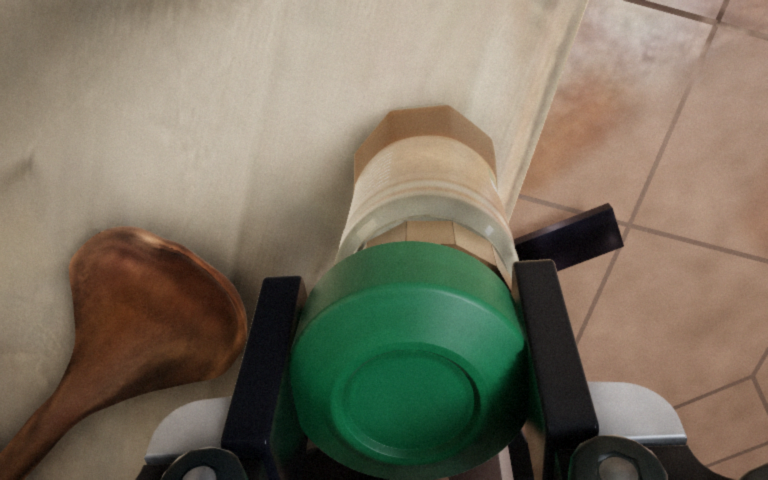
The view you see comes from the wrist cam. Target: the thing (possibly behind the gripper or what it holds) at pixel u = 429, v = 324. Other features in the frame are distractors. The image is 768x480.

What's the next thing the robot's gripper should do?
Tilt the gripped cap's rear end 4° towards the camera, pivoting on its leading end. Move the gripped cap 3.7 mm right and 1.8 mm away from the camera. Then slide it straight on.
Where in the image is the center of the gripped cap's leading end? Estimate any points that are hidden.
(409, 338)
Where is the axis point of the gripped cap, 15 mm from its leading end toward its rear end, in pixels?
(409, 392)
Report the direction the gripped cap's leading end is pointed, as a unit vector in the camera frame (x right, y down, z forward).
[0.03, -0.46, 0.89]
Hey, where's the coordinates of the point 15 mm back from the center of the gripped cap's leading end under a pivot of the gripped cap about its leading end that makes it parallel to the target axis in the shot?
(409, 386)
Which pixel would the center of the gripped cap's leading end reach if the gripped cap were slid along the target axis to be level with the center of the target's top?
(410, 316)
